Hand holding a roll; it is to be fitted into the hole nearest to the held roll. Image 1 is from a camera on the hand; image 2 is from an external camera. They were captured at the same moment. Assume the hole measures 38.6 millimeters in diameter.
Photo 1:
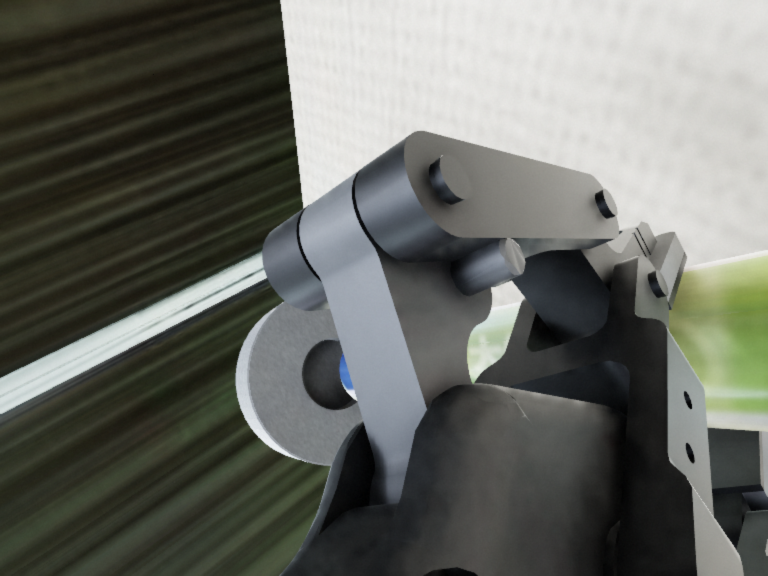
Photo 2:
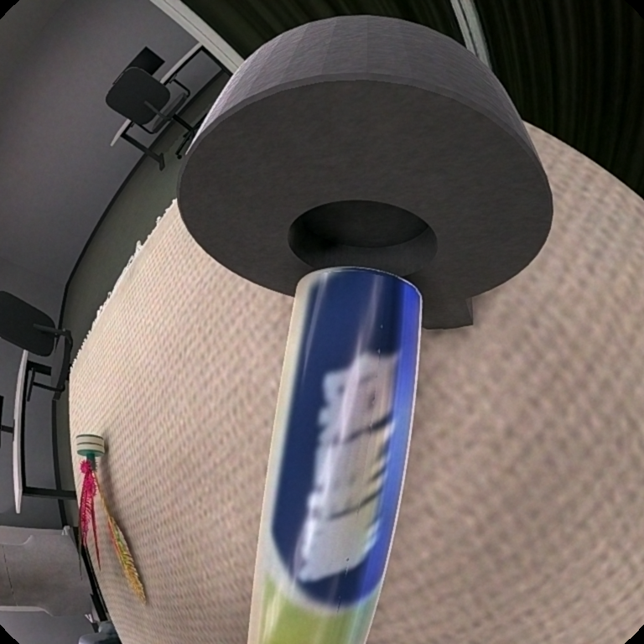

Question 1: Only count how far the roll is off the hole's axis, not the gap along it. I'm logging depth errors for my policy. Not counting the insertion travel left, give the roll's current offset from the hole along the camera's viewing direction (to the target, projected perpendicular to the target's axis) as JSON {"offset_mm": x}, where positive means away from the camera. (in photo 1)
{"offset_mm": 18.0}
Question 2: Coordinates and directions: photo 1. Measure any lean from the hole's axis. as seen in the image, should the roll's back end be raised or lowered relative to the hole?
it should be raised.
